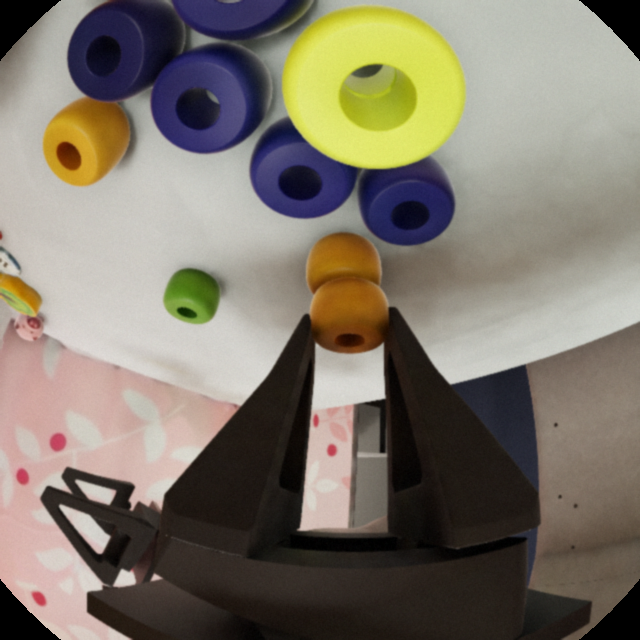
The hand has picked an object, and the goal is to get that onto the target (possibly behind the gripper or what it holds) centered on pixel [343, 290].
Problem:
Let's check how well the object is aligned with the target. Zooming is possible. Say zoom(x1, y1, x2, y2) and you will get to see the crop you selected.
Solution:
zoom(270, 230, 430, 390)
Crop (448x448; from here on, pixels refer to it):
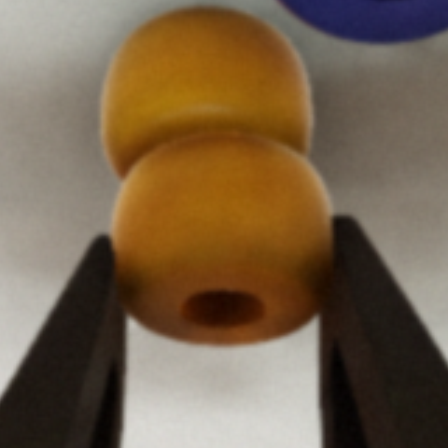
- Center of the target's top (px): (205, 168)
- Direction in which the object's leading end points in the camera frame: [0.05, -0.87, 0.49]
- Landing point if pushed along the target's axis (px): (222, 183)
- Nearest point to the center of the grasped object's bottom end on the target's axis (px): (205, 169)
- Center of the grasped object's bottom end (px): (222, 185)
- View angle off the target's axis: 55°
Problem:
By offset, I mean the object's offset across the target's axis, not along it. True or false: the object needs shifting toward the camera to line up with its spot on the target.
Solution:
True
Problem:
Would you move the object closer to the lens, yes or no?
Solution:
Yes
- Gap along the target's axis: 0.2 mm
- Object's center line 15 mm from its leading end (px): (223, 285)
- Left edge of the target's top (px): (108, 166)
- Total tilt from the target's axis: 1°
